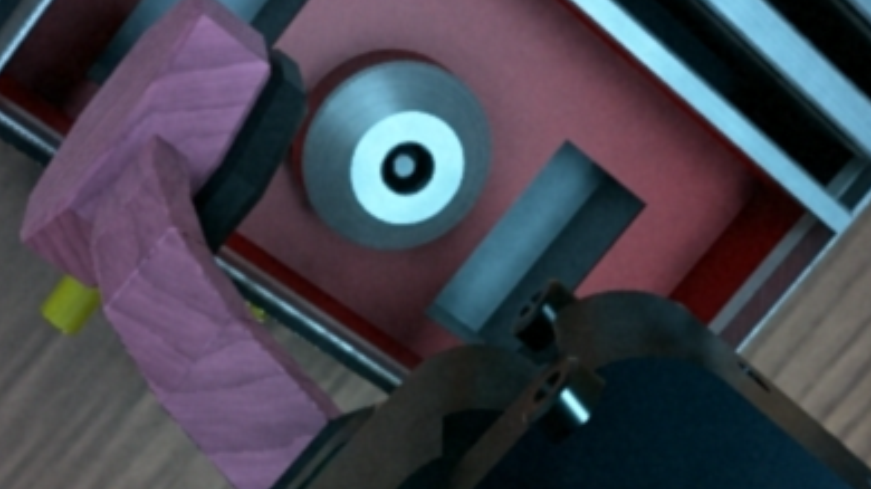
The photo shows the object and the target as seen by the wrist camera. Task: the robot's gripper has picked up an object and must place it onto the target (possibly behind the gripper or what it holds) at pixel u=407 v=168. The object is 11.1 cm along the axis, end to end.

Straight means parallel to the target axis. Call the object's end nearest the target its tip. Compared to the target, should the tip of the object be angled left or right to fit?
Left.
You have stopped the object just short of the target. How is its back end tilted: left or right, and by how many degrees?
Left, 8.1°
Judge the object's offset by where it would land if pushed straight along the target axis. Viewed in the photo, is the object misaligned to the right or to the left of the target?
Left
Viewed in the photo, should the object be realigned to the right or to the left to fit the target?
Right
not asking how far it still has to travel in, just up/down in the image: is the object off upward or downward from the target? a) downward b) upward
a
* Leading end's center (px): (365, 262)
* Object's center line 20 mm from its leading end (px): (378, 306)
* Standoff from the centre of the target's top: 0.027 m
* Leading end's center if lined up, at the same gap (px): (448, 216)
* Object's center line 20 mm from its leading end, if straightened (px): (395, 306)
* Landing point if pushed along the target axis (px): (331, 211)
